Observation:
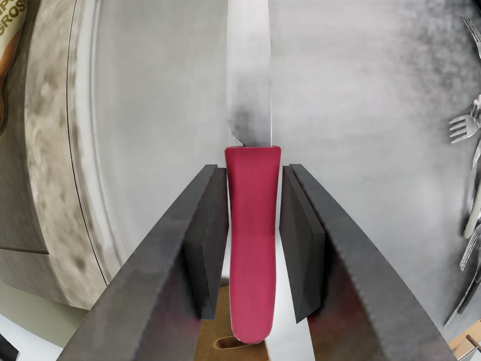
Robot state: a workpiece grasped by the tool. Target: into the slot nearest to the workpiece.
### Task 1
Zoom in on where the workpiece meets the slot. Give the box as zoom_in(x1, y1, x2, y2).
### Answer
zoom_in(170, 221, 310, 361)
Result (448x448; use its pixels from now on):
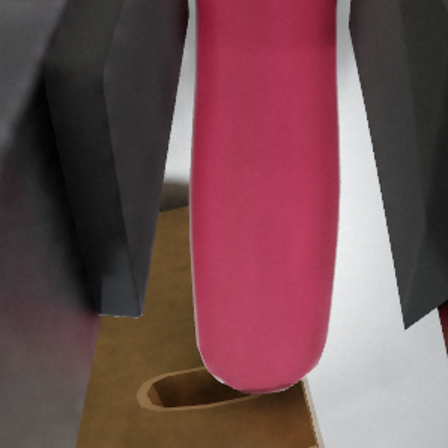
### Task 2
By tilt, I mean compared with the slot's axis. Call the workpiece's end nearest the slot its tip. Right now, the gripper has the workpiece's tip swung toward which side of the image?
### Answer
Left
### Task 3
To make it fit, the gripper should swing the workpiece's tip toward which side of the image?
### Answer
Right
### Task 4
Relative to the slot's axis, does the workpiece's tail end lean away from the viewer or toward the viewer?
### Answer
toward
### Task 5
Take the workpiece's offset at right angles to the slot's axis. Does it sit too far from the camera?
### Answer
No.
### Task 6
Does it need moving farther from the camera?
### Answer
Yes.
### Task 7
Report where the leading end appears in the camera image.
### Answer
(261, 383)
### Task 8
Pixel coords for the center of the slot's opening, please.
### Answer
(206, 386)
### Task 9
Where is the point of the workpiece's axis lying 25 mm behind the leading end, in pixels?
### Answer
(264, 296)
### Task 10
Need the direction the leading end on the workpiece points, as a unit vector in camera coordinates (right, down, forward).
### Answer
[0.02, 0.96, 0.28]
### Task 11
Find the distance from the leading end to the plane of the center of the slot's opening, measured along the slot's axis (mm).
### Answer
3.5 mm
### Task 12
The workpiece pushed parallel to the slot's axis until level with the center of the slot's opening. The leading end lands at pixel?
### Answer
(266, 395)
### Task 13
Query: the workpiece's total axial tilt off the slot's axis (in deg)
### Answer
17 degrees
